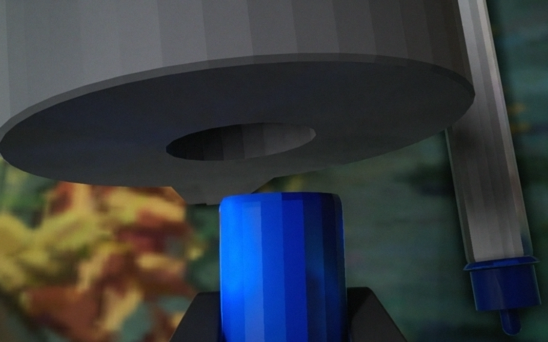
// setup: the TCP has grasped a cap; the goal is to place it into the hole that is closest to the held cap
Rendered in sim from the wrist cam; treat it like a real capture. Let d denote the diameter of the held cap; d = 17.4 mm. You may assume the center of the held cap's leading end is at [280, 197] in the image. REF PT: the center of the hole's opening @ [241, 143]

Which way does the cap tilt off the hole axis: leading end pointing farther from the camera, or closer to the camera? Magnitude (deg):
Closer, 3°
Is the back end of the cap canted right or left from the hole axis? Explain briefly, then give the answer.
Leading end at [280, 197]
10 mm back along its center line: [283, 268]
If it were straight, that would be at [289, 268]
The difference has a component of 6.2 px left
At about 7.16 px/mm, that's 6.2 / 7.16 = 0.9 mm
Its back end leans asin(0.9 / 10) = 5° that way, so its leading end points right
So: Left
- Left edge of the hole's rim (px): [166, 152]
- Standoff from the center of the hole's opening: 8.7 mm
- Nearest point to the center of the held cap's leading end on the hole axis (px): [248, 202]
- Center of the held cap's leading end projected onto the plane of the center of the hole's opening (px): [273, 138]
